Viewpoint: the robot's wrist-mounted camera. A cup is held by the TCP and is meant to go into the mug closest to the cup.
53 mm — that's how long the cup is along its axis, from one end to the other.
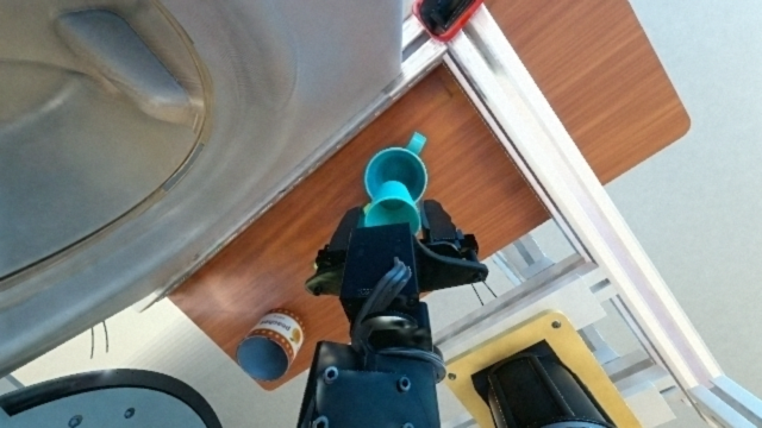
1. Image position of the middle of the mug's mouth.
(395, 179)
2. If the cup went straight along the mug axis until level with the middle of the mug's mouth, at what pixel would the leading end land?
(392, 194)
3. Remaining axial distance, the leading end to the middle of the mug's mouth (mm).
Unclear when looking along the axis: about 2 to 27 mm. A side view would settle it.
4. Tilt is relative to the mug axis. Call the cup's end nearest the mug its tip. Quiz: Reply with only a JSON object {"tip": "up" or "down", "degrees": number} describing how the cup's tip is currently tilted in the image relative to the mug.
{"tip": "up", "degrees": 12}
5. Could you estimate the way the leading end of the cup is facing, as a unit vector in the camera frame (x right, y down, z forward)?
[0.04, -0.44, 0.90]
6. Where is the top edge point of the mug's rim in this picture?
(395, 149)
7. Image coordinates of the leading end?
(392, 195)
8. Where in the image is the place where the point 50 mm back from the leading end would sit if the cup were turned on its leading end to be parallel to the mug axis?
(390, 207)
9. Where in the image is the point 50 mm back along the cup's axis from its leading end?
(392, 221)
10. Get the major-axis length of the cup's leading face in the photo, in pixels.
32 px
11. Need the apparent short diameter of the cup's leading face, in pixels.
30 px
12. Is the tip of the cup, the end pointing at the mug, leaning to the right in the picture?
No
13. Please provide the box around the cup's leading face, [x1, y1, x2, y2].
[376, 180, 408, 210]
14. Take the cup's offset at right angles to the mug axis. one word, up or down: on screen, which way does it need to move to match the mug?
up
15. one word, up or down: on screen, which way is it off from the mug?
down
